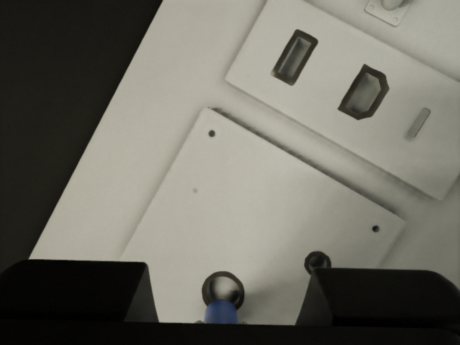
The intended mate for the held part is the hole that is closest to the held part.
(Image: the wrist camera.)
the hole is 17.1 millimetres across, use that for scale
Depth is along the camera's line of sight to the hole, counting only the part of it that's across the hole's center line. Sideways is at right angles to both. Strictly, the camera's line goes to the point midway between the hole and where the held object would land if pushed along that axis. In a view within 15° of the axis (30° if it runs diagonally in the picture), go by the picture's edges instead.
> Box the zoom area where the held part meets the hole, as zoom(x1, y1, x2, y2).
zoom(150, 215, 280, 345)
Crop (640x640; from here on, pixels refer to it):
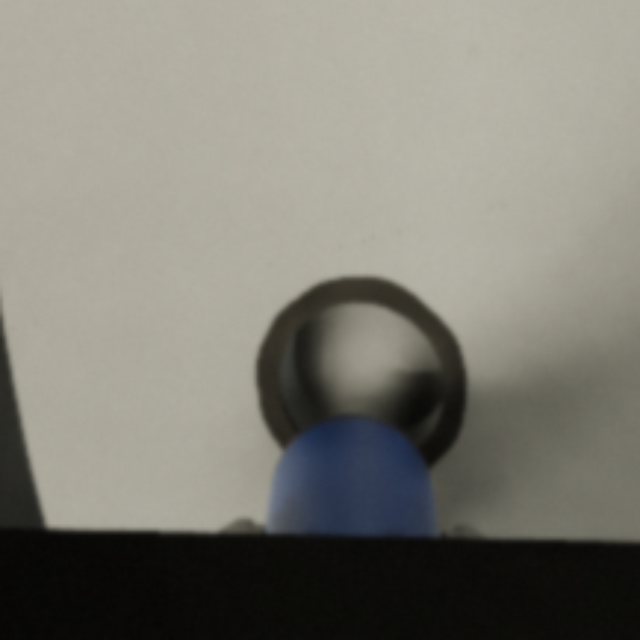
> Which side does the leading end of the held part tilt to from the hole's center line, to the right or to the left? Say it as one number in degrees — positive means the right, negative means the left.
-6
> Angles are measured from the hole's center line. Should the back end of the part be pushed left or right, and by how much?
Left, 6°
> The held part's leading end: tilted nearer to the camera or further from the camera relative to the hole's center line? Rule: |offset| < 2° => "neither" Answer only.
further
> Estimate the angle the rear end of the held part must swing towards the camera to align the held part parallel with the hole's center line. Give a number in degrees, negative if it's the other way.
-10
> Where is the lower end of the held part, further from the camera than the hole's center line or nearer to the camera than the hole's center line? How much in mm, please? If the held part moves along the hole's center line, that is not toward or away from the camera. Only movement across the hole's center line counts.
further, 8.5 mm
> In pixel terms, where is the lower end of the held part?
[351, 494]
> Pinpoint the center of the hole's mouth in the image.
[361, 385]
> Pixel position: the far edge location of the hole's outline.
[332, 461]
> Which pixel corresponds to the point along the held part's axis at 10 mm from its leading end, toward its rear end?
[351, 529]
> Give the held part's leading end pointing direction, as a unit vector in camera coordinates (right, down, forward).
[-0.02, 0.07, 1.00]
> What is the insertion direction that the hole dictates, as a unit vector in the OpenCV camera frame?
[0.14, -0.05, 0.99]
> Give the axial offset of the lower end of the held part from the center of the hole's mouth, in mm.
5.2 mm
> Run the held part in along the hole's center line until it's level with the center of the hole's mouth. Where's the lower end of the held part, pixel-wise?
[359, 472]
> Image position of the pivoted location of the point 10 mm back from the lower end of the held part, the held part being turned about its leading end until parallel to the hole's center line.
[334, 542]
